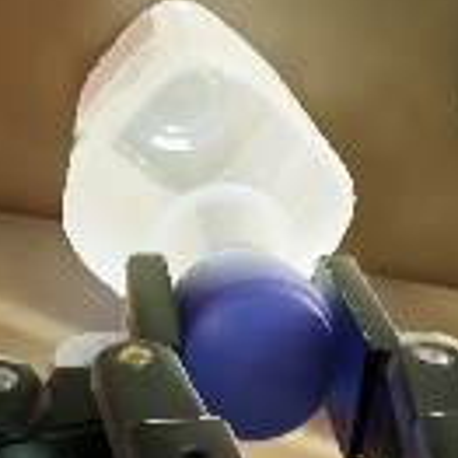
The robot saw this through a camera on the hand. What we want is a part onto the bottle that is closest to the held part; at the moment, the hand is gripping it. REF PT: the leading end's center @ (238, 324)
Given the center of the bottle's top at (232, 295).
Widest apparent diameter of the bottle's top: 117 px
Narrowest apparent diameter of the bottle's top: 104 px
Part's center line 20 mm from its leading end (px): (255, 362)
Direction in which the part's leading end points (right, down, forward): [0.01, -0.23, 0.97]
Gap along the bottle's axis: 13.9 mm
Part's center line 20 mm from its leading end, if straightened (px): (251, 380)
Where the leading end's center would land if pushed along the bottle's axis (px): (230, 292)
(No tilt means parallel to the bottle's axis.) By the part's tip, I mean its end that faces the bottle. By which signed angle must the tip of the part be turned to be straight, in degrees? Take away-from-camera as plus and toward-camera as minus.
-9°
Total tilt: 10 degrees
